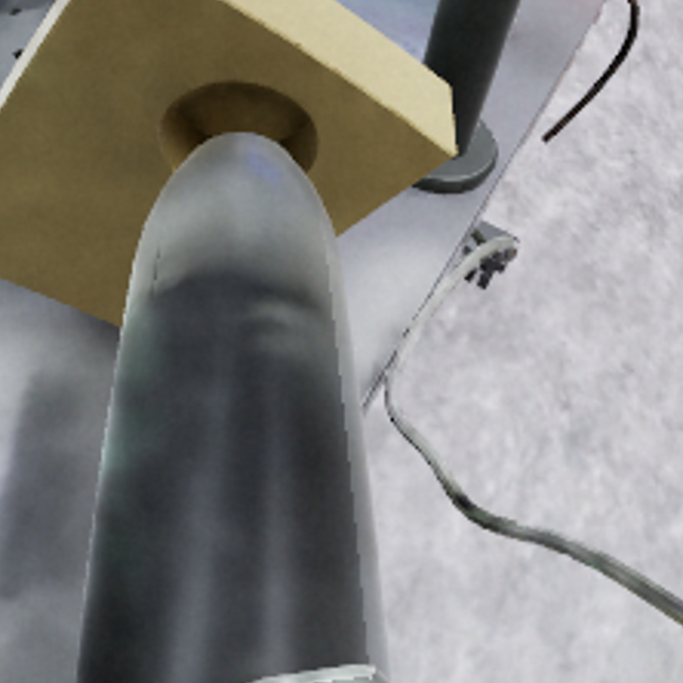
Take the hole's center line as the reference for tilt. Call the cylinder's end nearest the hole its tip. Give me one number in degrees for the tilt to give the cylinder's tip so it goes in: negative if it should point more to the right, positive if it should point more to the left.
-3°
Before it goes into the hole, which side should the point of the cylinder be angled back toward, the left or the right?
It should be angled back toward the right.
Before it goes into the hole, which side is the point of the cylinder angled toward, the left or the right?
It's angled toward the left.
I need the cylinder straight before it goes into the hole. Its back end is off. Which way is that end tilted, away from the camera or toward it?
Toward the camera.
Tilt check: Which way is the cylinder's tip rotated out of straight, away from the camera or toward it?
The tip is rotated 15° away from the camera.
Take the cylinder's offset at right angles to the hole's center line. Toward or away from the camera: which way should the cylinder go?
Away from the camera
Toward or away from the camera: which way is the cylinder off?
Toward the camera
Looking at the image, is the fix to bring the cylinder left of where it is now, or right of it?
The fix is to bring it left.
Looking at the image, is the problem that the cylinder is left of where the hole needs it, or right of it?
It's right of it.
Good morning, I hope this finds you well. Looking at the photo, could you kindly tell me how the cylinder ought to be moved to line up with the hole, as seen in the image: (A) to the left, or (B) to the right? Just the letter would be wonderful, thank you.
A
